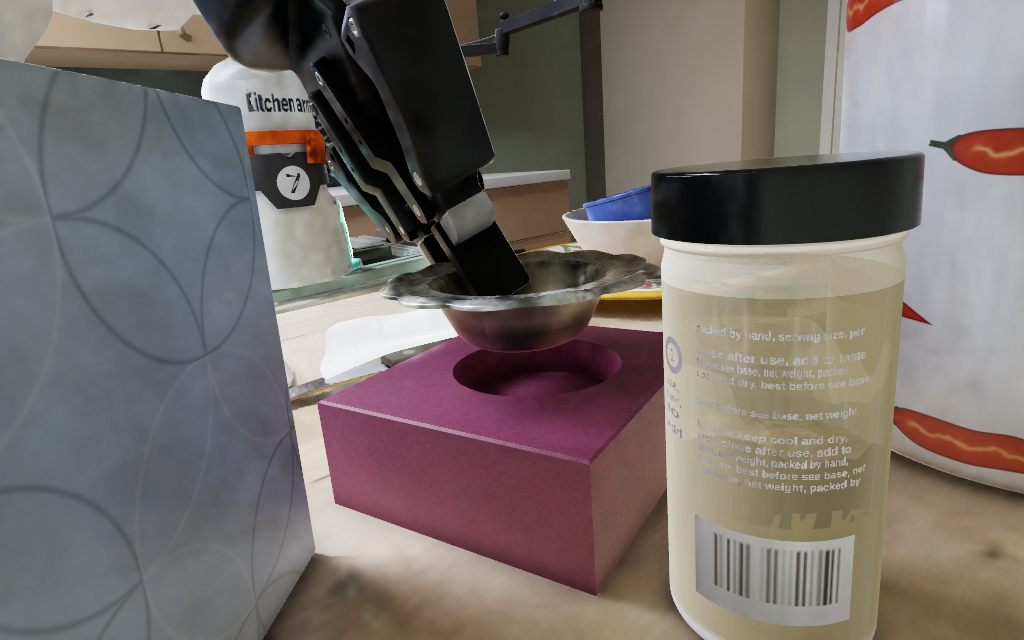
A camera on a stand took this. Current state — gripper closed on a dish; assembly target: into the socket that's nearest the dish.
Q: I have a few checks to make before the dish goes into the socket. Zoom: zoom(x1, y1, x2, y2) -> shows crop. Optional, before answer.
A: zoom(350, 180, 720, 550)
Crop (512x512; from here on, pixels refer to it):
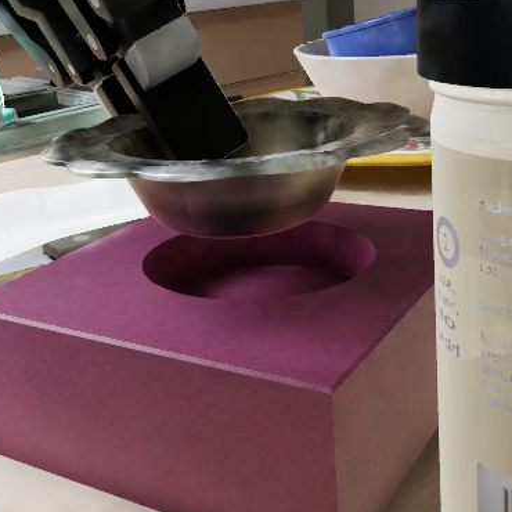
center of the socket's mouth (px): [257, 254]
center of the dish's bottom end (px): [240, 218]
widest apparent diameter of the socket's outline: 233 px
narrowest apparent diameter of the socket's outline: 79 px
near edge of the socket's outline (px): [262, 299]
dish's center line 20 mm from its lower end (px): [234, 141]
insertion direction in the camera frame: [0.08, 0.96, 0.27]
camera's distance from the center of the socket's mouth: 21.7 cm
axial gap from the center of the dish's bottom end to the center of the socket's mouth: 11.5 mm
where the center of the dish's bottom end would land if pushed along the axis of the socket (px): [243, 260]
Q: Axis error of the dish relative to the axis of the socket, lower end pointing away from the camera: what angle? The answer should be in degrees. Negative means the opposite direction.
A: -1
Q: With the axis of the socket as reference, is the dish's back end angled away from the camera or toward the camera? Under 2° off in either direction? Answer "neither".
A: neither
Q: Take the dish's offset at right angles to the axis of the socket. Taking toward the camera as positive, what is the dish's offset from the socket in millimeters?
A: 4.0 mm
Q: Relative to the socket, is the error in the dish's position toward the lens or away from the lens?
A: Toward the lens
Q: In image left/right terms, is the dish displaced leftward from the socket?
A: Yes
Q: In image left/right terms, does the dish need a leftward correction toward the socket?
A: No
